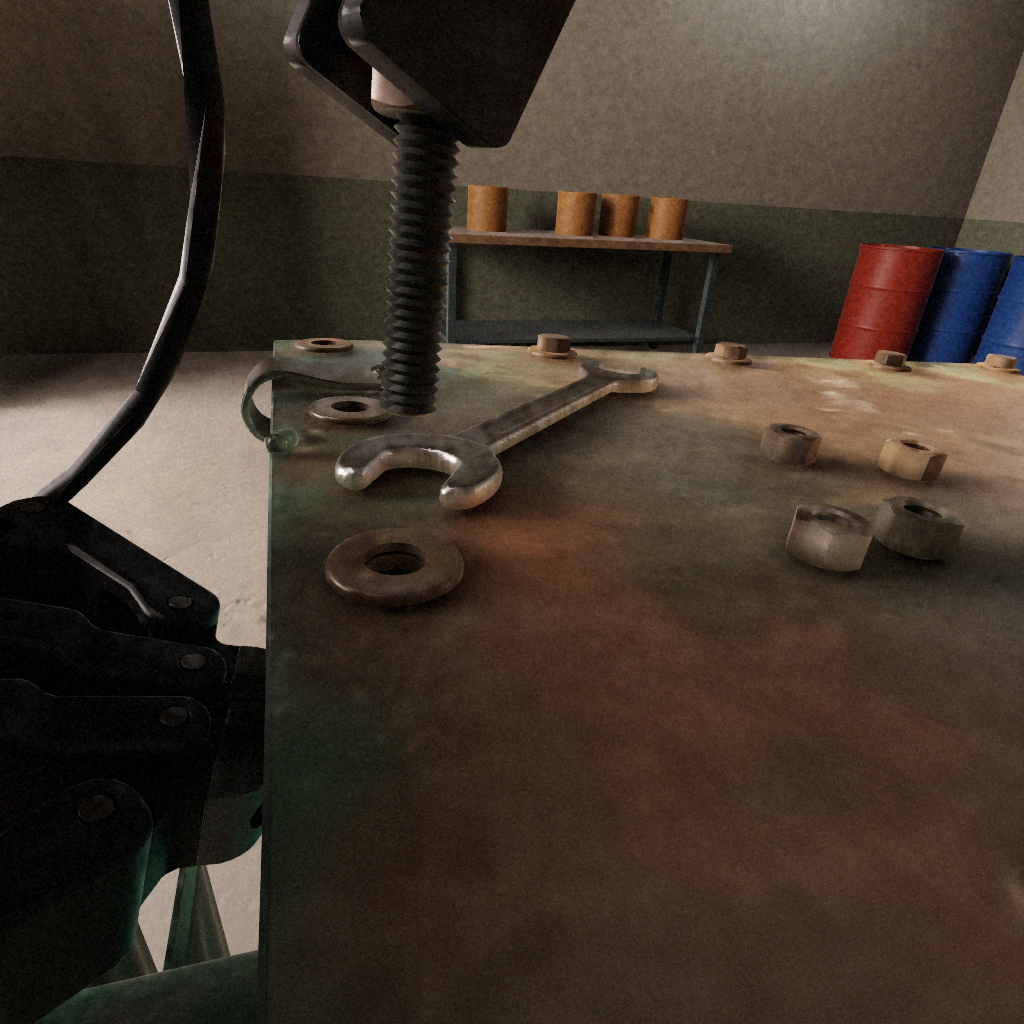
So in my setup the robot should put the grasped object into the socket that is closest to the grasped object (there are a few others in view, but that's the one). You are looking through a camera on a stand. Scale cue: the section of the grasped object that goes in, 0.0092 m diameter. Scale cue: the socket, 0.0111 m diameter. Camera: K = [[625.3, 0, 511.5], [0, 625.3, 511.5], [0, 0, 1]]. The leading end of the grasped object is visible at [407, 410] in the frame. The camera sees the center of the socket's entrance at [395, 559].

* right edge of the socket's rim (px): [428, 559]
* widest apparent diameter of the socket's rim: 65 px
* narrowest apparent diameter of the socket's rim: 32 px
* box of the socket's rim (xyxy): [363, 543, 427, 575]
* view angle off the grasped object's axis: 74°
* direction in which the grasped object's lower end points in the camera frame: [-0.14, 0.90, 0.40]
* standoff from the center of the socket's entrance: 27 mm
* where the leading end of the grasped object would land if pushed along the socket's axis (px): [403, 556]
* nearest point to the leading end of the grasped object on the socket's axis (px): [399, 411]

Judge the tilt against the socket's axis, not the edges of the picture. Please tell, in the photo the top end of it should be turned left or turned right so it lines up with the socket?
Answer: left

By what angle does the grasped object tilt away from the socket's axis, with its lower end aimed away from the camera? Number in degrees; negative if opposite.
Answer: -1

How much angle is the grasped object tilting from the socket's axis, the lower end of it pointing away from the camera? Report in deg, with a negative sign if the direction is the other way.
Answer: -1

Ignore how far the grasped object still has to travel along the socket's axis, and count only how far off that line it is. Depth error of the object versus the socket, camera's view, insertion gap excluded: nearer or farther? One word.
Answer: farther

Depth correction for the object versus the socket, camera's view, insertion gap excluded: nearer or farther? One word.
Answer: nearer
